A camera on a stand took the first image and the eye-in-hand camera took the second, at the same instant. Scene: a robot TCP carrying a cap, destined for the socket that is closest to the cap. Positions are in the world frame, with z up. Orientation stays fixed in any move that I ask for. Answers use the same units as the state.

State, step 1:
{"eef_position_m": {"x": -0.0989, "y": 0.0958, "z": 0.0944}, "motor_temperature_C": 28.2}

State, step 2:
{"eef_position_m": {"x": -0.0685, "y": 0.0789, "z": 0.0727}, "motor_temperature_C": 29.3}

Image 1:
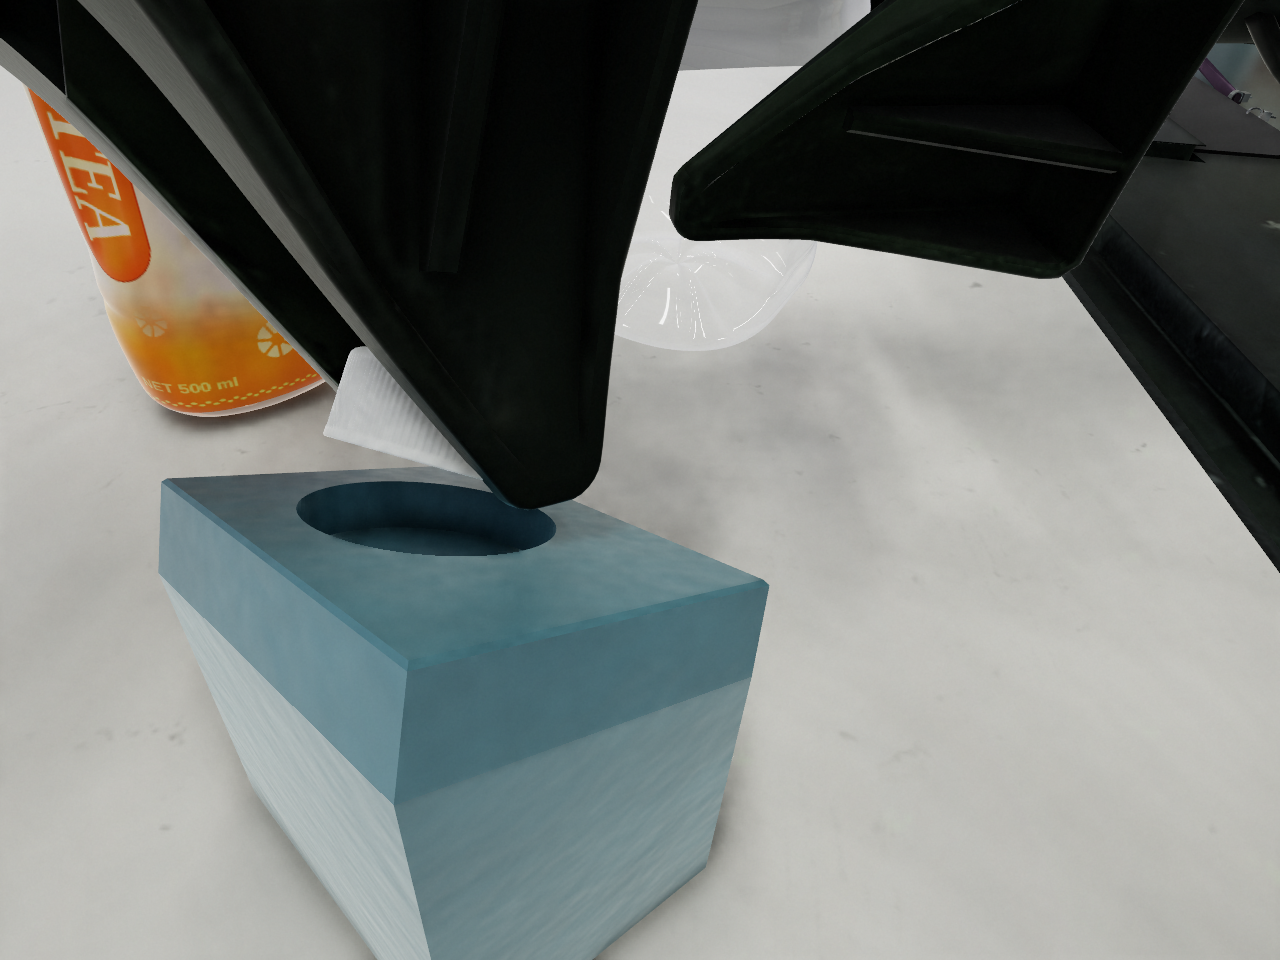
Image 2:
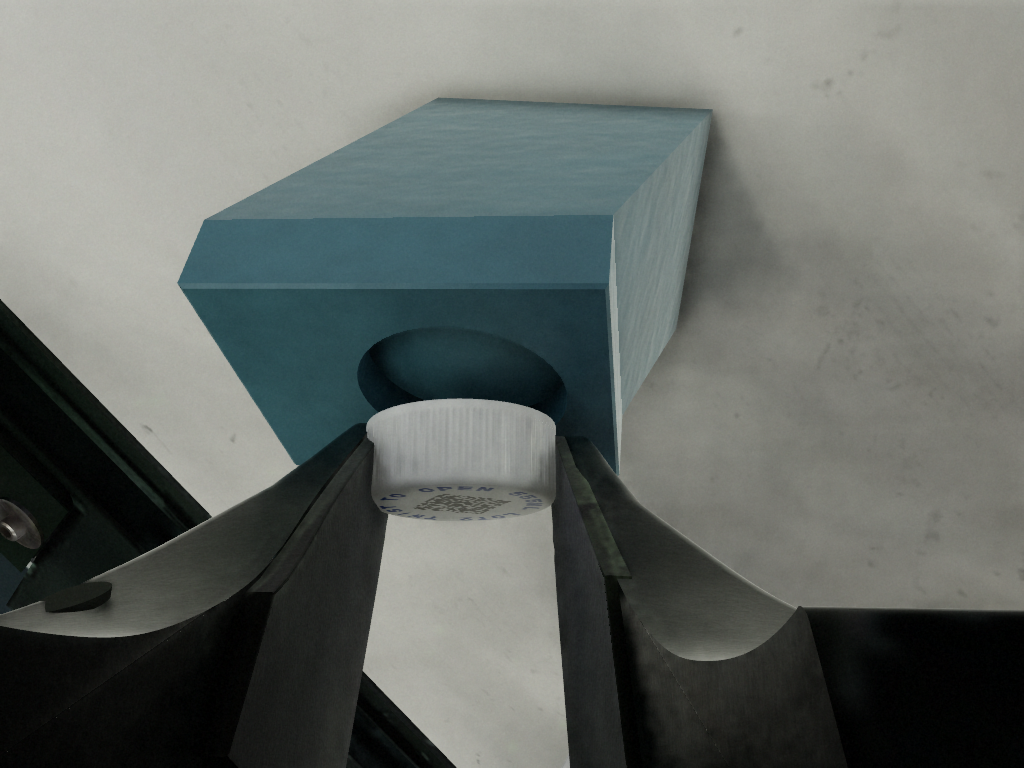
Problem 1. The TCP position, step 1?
{"x": -0.0989, "y": 0.0958, "z": 0.0944}
